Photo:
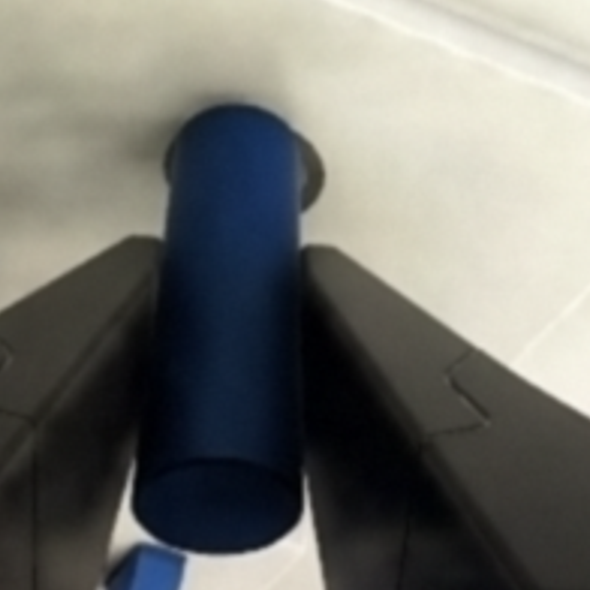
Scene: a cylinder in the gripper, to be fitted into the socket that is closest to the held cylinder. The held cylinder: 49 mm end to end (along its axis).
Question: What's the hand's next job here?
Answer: Swing the cylinder's tail end 3° left and 3° away from the camera, pivoting on its leading end. Shift the cylinder 1.3 mm right and 6.3 mm away from the camera. Then guide it straight in.
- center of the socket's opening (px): (243, 173)
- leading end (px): (237, 148)
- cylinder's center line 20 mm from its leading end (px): (230, 268)
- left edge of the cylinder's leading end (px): (175, 143)
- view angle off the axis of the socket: 48°
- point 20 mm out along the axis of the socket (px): (228, 296)
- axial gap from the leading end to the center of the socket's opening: 1.5 mm
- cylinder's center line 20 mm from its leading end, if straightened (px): (220, 273)
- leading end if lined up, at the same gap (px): (242, 181)
